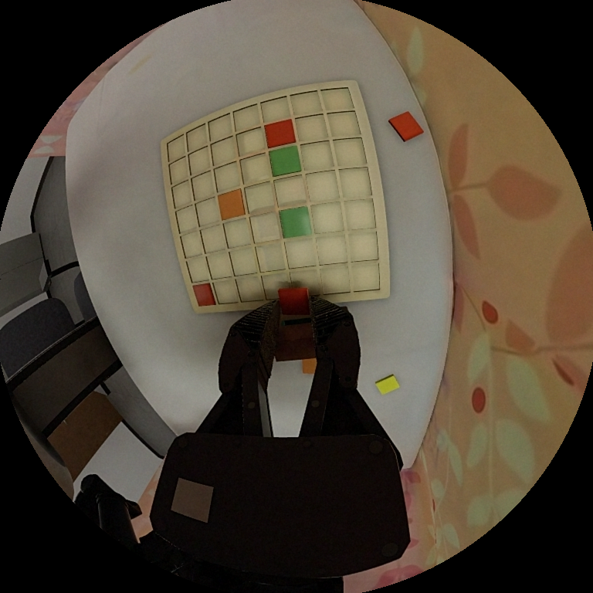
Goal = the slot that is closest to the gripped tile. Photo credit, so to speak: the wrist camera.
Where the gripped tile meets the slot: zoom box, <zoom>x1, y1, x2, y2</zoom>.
<zoom>240, 250, 340, 350</zoom>
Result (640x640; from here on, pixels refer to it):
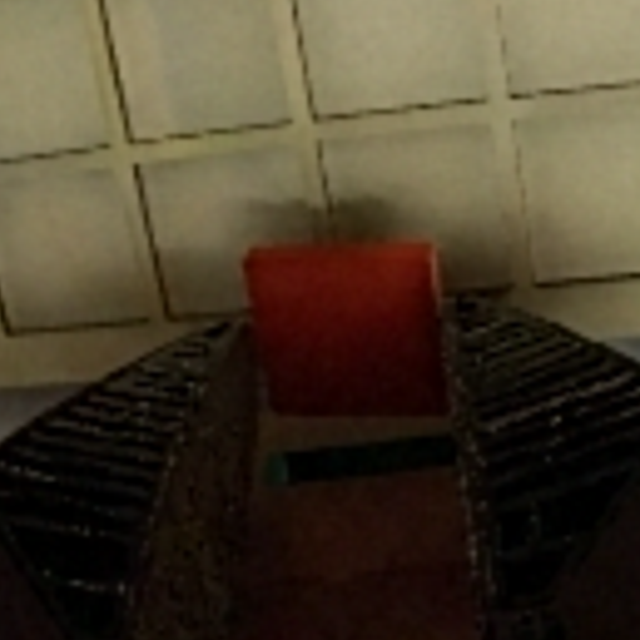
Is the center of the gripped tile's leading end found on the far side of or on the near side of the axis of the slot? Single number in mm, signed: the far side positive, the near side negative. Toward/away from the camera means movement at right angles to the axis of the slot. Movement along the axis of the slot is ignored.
0.8
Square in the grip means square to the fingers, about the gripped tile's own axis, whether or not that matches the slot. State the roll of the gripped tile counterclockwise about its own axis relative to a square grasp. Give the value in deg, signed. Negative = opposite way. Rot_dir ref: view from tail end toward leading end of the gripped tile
-10
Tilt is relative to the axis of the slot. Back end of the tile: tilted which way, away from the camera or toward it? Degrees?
Toward the camera, 10°
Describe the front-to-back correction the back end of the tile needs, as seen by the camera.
Leaning away from the camera
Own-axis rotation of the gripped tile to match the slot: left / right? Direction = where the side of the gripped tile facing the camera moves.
Right
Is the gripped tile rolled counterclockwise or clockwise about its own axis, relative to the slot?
Clockwise
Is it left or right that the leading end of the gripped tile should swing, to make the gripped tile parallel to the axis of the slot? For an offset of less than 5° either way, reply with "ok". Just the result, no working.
ok
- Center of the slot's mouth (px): (389, 456)
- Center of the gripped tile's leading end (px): (362, 407)
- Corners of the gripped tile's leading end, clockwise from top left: (279, 399), (453, 400), (450, 415), (273, 414)
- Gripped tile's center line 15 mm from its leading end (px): (347, 317)
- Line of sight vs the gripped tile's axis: 55°
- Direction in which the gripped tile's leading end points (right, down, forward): [0.14, 0.85, 0.51]
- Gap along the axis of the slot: 7.8 mm
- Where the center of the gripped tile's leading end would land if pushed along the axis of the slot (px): (371, 456)
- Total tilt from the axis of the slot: 10°
